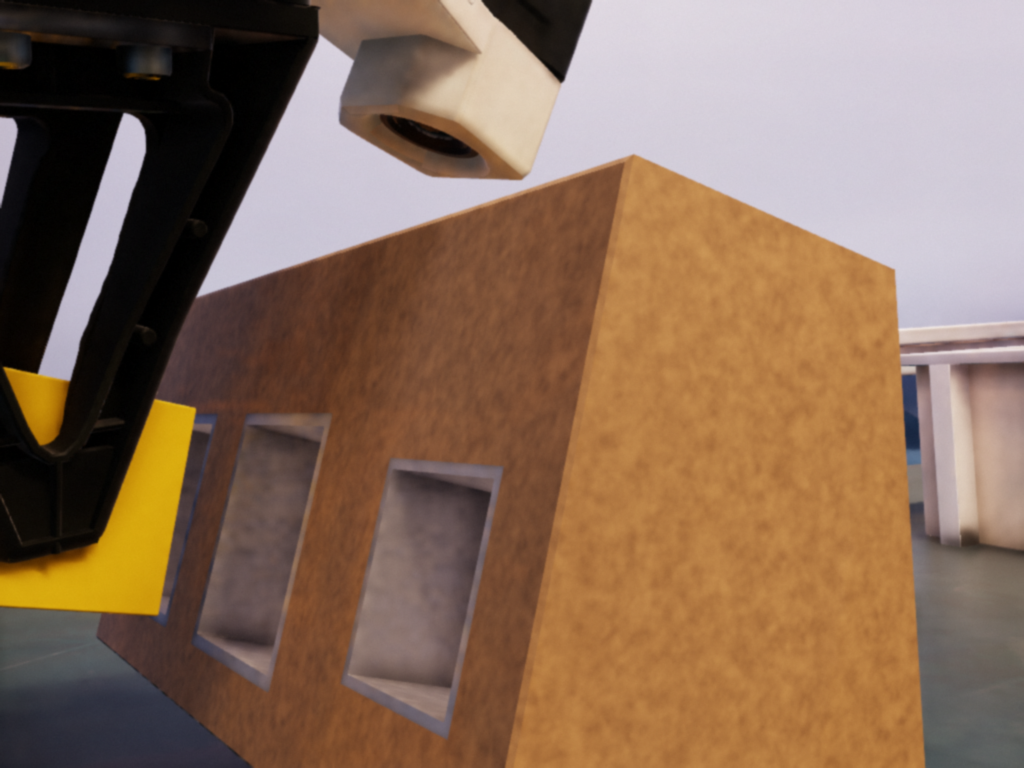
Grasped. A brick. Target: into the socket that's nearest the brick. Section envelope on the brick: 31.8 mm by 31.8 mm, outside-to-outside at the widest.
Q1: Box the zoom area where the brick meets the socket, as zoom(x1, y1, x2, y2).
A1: zoom(0, 258, 510, 768)
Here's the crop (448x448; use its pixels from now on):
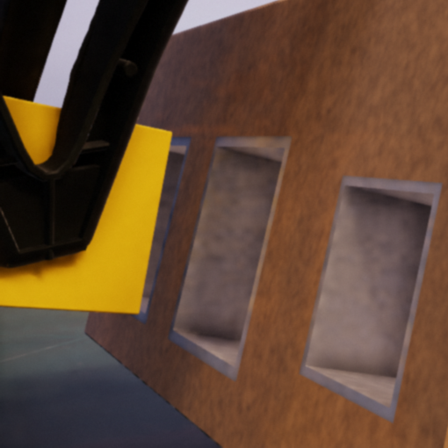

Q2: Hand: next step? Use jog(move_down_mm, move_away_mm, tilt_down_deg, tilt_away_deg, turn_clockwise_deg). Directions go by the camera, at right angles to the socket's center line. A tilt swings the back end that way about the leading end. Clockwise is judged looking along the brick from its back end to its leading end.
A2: jog(1.5, -10.5, -3, 17, 2)
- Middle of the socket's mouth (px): (225, 245)
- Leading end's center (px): (109, 214)
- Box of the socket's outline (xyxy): [172, 146, 285, 367]
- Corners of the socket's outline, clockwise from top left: (217, 146), (285, 147), (234, 367), (172, 330)
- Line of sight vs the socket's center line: 71°
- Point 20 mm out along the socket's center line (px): (116, 224)
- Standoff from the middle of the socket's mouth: 19 mm
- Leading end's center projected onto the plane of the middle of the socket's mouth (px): (209, 234)
